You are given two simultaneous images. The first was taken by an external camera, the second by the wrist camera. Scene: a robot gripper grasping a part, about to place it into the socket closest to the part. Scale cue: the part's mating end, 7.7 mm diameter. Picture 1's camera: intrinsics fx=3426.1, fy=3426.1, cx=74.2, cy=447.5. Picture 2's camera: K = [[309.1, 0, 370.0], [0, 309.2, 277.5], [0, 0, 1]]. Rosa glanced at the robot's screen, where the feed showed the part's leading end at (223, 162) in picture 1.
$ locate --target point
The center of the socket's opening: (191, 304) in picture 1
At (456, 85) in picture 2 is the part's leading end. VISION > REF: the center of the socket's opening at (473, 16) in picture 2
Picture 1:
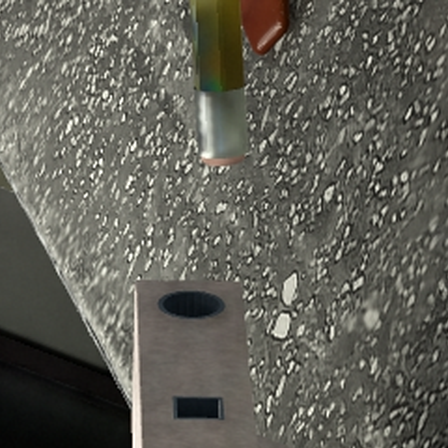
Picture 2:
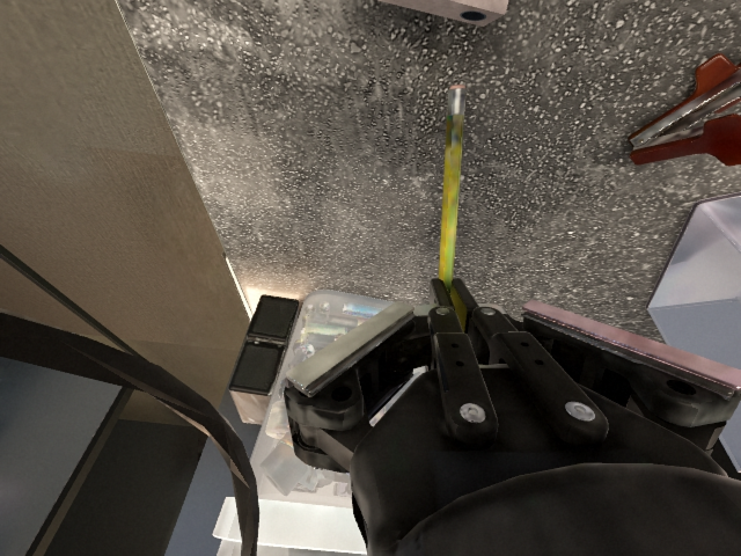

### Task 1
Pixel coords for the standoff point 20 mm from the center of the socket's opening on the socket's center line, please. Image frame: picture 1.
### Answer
(195, 182)
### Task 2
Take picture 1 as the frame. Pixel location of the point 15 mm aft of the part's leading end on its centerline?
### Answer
(218, 63)
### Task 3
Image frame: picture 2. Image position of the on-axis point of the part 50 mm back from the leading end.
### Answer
(449, 203)
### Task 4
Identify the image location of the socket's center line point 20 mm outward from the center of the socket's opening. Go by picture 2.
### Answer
(459, 76)
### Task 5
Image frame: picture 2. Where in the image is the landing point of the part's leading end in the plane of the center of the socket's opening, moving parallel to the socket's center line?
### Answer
(471, 20)
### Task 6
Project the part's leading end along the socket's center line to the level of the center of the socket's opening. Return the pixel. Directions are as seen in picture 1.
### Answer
(218, 301)
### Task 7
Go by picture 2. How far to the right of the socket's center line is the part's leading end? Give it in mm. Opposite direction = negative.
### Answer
-0.4
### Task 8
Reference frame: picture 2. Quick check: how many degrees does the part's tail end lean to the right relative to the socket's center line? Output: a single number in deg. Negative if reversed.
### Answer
10
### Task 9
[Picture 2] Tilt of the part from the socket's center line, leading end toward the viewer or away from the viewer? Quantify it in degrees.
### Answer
away, 1°
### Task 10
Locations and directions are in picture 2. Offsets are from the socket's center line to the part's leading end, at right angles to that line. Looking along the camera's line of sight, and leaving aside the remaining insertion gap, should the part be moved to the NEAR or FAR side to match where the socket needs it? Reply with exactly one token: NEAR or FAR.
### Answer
NEAR
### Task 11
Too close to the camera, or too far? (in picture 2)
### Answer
Too far.
